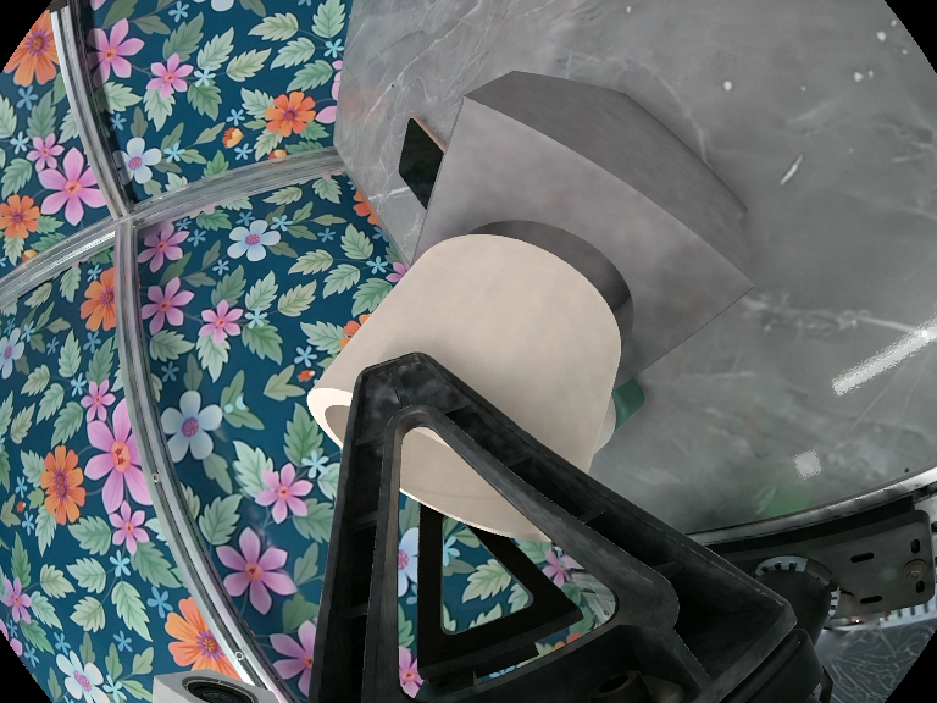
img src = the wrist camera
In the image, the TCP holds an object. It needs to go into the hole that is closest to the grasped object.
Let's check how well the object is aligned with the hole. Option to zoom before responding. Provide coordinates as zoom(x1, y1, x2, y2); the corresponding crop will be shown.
zoom(310, 120, 880, 690)
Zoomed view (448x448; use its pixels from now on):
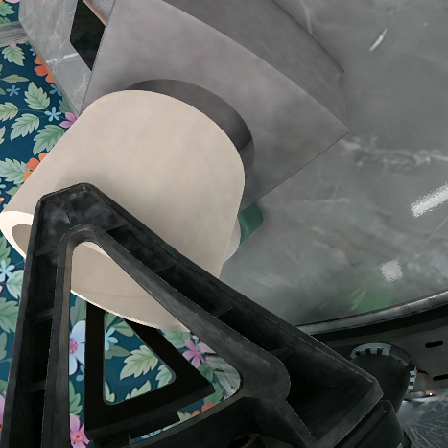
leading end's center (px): [155, 167]

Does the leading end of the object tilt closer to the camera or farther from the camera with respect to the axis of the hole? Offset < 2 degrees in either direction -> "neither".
neither
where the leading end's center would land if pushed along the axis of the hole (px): [172, 130]

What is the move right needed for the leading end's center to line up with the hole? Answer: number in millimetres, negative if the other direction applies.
5.3

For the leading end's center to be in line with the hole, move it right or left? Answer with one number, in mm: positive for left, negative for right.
-5.3

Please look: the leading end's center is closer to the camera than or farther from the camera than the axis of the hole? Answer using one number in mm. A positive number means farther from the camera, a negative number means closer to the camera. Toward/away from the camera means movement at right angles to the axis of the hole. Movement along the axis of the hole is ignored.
-10.3
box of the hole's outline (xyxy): [105, 79, 254, 197]
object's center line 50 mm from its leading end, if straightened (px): [108, 266]
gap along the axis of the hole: 26.3 mm
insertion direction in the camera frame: [0.39, -0.74, 0.55]
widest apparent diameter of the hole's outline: 156 px
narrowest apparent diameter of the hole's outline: 110 px
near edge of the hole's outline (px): [203, 87]
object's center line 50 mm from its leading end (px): [103, 263]
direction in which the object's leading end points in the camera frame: [0.43, -0.72, 0.55]
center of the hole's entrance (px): [176, 147]
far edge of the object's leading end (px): [138, 209]
